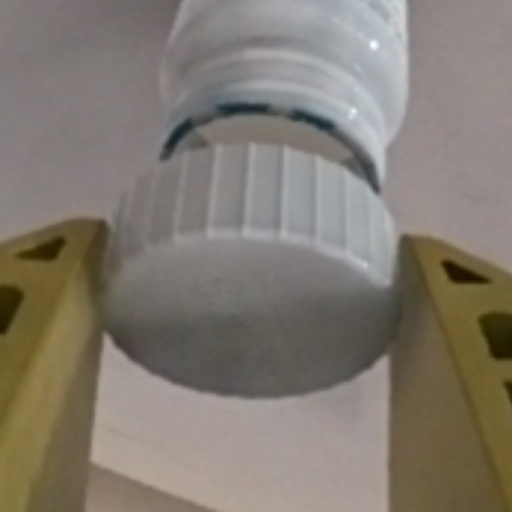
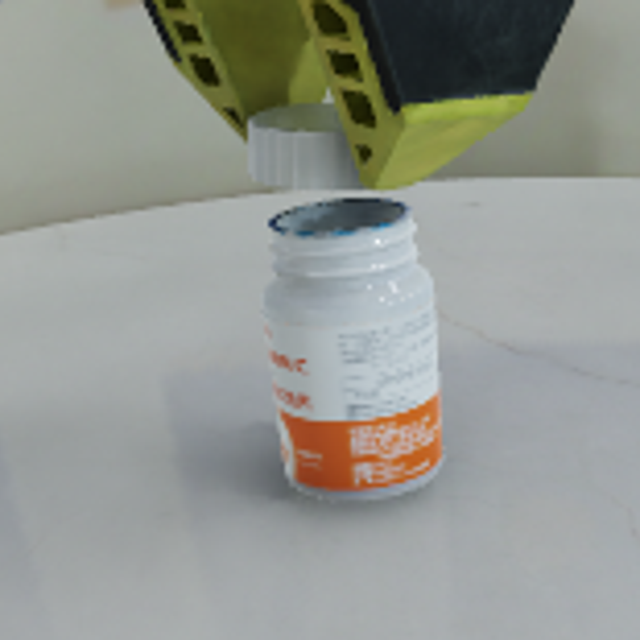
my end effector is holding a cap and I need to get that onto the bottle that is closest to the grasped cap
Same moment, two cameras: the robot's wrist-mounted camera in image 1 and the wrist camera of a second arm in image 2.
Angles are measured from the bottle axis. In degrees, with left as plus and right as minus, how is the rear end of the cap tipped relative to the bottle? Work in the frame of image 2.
-6°

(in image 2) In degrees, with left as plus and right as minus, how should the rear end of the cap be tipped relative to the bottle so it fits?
+6°

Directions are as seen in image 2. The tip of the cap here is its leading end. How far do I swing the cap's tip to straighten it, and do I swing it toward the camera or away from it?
2°, toward the camera
